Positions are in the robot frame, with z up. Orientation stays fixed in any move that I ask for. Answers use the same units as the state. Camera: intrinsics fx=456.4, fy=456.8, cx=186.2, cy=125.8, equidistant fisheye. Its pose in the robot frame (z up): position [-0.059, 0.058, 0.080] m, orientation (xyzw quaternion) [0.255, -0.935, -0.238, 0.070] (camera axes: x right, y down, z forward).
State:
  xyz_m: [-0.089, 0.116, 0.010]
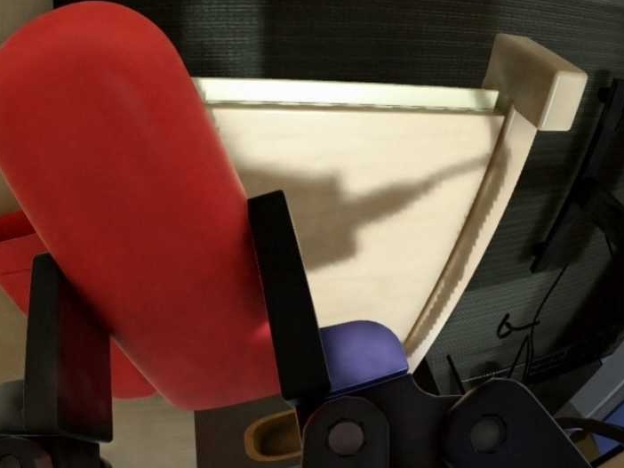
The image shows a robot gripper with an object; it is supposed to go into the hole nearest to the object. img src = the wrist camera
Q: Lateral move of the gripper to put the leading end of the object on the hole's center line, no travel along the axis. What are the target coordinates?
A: [-0.092, 0.113, -0.006]
